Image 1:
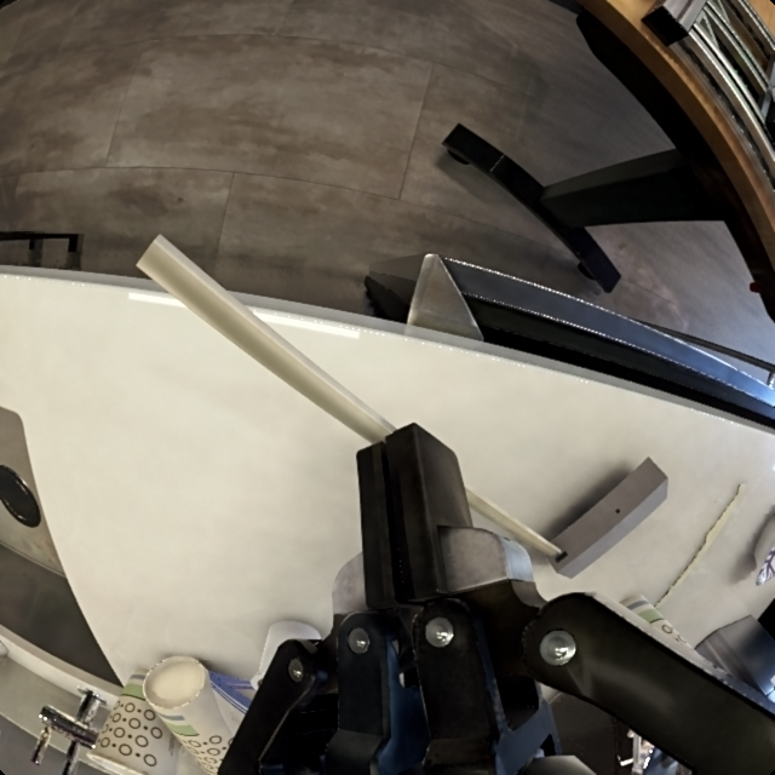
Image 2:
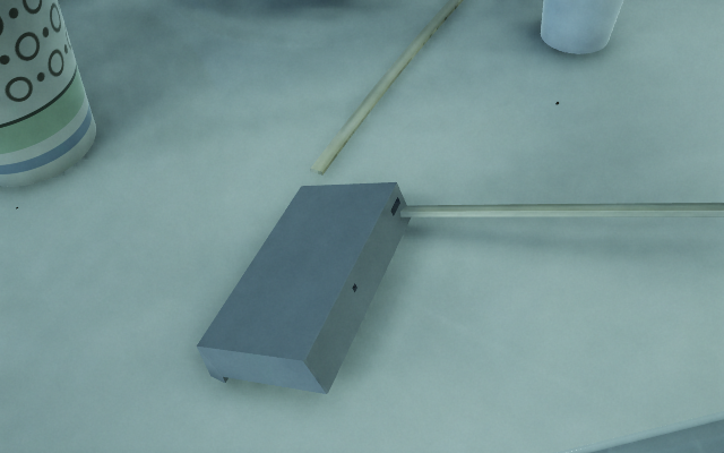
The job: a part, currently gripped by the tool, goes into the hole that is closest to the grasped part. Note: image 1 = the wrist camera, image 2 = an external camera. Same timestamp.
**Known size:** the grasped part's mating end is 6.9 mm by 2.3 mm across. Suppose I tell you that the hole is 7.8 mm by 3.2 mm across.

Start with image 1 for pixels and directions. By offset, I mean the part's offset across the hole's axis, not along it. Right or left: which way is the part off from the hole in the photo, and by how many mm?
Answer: Left, 2.5 mm
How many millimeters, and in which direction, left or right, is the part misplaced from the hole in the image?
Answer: 2.5 mm, left
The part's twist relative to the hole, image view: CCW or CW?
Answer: CW
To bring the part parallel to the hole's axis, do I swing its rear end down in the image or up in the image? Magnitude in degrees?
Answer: 0.5° down
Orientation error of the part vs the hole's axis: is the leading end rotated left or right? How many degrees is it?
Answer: 0.6° left
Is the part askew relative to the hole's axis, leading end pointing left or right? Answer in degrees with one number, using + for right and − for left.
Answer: -0.6
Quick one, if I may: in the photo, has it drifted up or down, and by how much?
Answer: Up, 2.9 mm
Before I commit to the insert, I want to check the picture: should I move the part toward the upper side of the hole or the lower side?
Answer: Move it toward the lower side in the picture.
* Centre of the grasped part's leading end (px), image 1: [555, 553]
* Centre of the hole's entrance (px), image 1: [561, 557]
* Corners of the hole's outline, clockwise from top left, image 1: [554, 559], [565, 550], [568, 555], [557, 563]
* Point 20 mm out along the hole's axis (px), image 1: [552, 552]
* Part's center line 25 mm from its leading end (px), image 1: [544, 545]
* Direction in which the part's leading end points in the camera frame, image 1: [0.60, 0.52, 0.61]
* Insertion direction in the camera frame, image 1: [0.61, 0.51, 0.61]
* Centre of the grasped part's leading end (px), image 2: [404, 211]
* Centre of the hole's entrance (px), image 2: [395, 206]
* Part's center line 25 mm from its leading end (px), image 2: [466, 211]
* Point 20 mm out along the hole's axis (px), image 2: [444, 205]
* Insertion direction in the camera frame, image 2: [-0.85, 0.00, 0.52]
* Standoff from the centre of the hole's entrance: 1.8 mm
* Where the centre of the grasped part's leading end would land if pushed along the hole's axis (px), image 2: [399, 211]
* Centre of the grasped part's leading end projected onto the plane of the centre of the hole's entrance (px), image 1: [556, 553]
